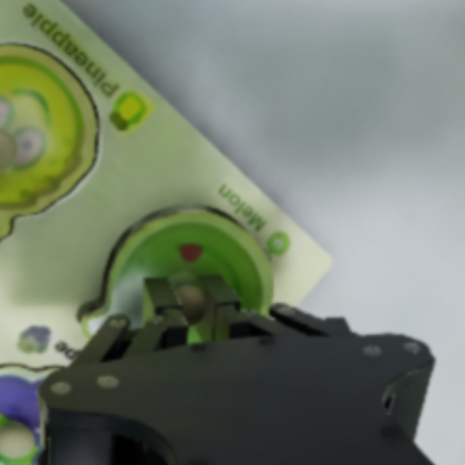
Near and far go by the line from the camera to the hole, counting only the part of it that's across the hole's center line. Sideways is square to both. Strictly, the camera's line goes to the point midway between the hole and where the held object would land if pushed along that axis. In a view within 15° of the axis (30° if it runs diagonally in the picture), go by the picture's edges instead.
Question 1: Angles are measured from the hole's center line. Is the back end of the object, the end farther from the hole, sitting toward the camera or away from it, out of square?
Toward the camera

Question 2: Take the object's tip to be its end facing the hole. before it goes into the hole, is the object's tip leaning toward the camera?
no
